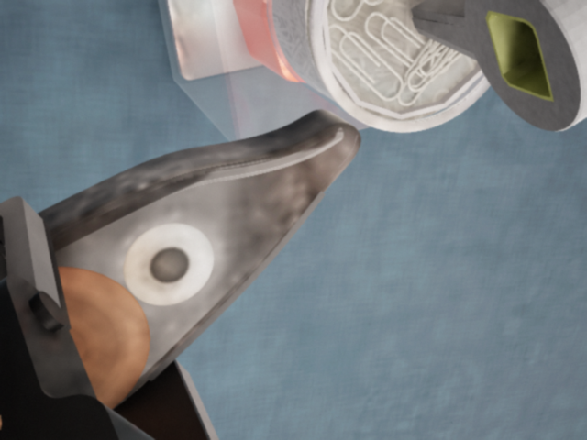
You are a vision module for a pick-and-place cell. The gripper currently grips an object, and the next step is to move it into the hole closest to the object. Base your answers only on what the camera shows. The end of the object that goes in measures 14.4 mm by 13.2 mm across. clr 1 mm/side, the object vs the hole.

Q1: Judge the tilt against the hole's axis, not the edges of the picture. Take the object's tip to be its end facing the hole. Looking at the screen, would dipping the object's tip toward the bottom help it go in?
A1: Yes
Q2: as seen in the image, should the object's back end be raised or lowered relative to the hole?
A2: it should be raised.
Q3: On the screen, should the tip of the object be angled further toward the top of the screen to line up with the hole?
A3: No
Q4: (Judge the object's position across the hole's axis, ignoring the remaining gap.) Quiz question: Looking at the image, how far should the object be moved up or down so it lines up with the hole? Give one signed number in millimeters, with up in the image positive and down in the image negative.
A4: -6 mm
